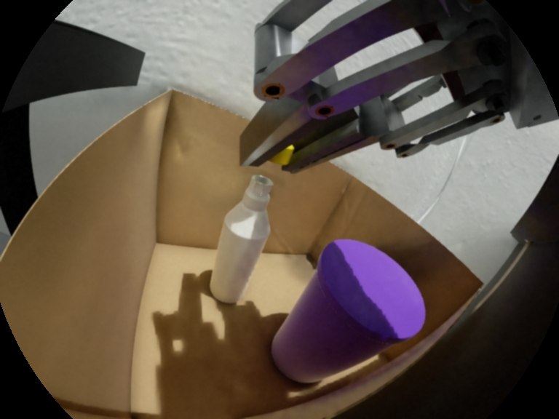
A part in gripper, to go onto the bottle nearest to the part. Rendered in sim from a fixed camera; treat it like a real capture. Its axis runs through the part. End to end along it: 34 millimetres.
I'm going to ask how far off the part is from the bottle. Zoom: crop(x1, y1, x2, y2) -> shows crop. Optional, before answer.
crop(230, 110, 330, 210)
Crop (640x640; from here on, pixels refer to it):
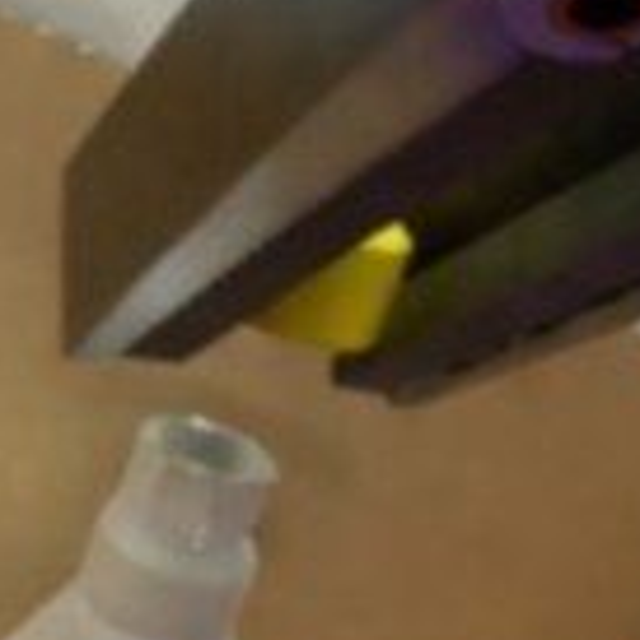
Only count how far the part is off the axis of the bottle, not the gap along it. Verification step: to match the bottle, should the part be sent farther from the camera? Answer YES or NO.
YES
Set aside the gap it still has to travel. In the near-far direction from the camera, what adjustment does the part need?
Move it farther from the camera.
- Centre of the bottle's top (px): [209, 447]
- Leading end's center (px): [276, 311]
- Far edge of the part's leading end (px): [284, 288]
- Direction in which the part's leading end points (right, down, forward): [-0.35, 0.82, 0.46]
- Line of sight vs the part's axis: 76°
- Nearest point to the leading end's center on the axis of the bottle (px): [263, 296]
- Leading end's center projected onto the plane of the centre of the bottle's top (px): [220, 466]
